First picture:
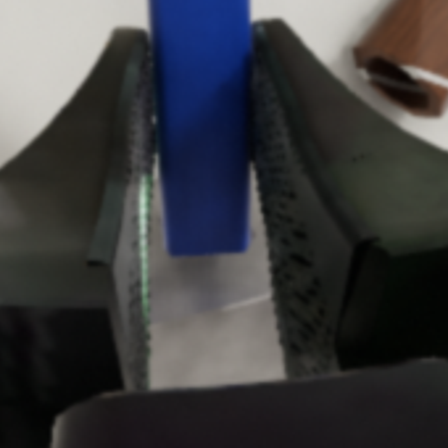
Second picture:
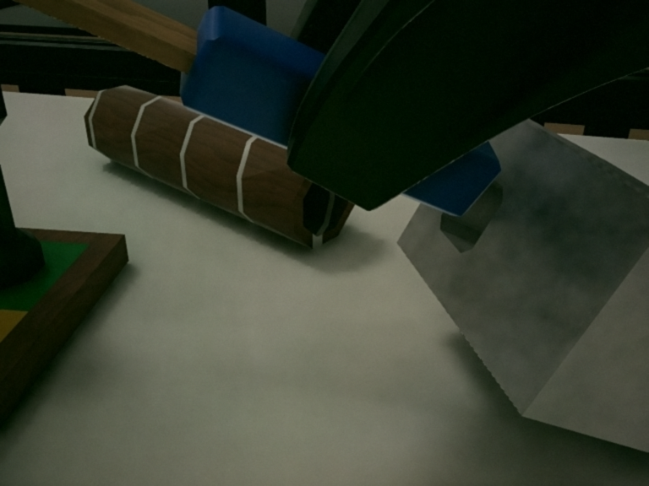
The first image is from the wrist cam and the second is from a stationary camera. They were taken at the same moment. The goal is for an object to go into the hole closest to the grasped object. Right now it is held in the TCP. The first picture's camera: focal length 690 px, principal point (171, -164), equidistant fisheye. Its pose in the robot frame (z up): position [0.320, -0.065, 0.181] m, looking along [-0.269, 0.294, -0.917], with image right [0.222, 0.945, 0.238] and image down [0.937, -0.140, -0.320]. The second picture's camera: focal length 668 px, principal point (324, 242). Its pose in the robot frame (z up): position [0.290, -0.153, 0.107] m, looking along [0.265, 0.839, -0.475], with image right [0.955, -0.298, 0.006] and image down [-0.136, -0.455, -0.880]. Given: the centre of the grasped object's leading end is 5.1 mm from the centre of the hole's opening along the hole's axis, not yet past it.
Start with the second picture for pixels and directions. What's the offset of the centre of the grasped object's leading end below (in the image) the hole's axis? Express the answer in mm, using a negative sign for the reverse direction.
-7
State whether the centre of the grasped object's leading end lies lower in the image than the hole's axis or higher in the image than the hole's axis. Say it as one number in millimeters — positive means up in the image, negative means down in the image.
7
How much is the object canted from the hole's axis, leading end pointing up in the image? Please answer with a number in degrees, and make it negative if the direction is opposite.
1.3
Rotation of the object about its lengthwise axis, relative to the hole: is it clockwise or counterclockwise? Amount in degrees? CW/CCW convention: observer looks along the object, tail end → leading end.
15.6° clockwise
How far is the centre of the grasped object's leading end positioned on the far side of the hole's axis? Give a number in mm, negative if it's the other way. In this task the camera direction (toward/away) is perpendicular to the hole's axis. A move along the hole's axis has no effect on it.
-4
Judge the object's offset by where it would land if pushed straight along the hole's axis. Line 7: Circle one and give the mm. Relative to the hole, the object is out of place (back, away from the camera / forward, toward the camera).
Forward, toward the camera, 4 mm
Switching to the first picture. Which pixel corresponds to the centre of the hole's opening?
(206, 227)
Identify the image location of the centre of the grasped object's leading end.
(206, 236)
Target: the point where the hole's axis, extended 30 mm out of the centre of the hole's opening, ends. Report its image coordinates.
(204, 111)
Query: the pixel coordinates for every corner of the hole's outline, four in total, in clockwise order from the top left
(154, 211), (230, 194), (261, 243), (178, 264)
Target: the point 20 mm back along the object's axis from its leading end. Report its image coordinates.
(203, 156)
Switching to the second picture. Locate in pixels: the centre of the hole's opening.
(469, 209)
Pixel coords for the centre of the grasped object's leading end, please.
(476, 176)
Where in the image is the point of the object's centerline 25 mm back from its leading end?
(380, 134)
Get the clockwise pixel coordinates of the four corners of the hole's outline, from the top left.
(473, 162), (509, 192), (465, 259), (435, 224)
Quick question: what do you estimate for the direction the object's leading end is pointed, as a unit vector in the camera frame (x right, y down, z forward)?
[0.86, 0.30, 0.41]
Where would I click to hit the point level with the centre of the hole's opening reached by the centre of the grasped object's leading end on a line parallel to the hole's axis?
(493, 185)
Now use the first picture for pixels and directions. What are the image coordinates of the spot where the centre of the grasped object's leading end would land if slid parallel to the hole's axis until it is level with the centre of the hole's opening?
(206, 254)
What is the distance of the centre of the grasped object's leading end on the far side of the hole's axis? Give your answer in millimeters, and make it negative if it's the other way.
-8
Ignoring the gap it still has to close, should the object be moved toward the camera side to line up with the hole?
No
